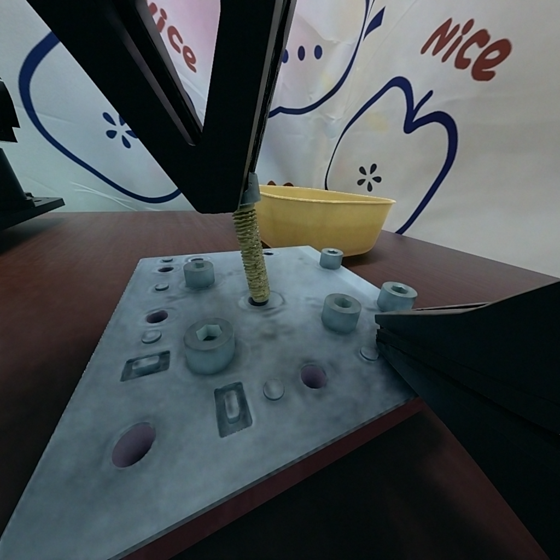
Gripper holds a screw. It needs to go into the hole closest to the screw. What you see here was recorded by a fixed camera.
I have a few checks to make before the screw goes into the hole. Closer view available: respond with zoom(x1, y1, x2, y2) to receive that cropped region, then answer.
zoom(210, 210, 340, 340)
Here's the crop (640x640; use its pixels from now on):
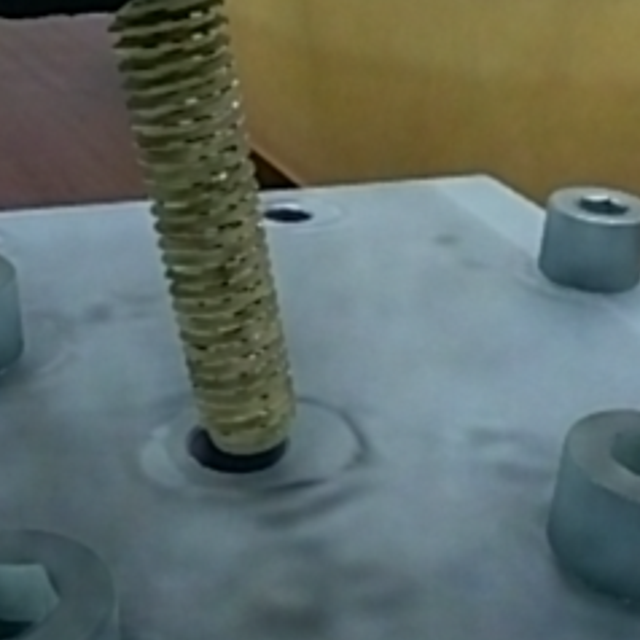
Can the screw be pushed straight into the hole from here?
No. Tilt the screw's back end 11.0° right, pivoting on its bottom. Shift the screw 1 mm left and 2 mm away from the camera. Then guide it straight in.
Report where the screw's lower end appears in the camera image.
[253, 434]
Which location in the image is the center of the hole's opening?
[237, 443]
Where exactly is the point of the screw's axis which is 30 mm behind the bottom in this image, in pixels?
[175, 56]
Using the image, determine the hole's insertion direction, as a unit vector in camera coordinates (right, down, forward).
[-0.06, 0.88, 0.47]
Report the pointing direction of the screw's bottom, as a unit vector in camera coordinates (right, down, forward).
[0.13, 0.88, 0.45]
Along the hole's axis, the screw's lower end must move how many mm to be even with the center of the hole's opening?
2 mm
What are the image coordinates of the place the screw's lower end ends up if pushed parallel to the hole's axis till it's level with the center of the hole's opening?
[253, 459]
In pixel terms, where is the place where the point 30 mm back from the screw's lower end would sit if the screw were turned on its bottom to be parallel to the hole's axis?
[262, 54]
